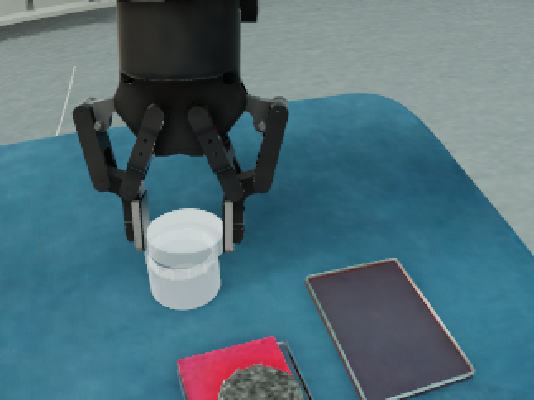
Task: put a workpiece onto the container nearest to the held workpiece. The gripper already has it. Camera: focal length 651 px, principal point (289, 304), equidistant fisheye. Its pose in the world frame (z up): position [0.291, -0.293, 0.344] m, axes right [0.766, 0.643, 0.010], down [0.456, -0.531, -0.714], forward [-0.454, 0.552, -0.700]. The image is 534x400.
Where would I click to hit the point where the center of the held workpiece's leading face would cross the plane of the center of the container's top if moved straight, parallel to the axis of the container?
(187, 249)
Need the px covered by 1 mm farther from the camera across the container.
0.9
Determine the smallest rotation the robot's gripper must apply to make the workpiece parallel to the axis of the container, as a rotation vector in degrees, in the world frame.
[3, 1, 0]
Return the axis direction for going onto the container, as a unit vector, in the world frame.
[0.00, 0.00, -1.00]
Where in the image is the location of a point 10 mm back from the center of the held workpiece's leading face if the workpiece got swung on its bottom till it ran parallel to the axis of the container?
(185, 232)
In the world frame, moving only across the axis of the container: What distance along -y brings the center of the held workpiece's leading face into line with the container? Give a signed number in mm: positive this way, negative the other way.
3
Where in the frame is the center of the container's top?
(181, 249)
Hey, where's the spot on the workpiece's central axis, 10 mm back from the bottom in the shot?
(185, 232)
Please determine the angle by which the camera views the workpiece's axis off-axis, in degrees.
54
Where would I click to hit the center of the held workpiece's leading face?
(186, 244)
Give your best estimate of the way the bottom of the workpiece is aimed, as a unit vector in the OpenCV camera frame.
[-0.03, 0.75, 0.66]
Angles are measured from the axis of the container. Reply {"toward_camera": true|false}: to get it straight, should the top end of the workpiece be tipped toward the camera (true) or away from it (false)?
{"toward_camera": true}
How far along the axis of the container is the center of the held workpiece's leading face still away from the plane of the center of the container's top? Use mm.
5 mm
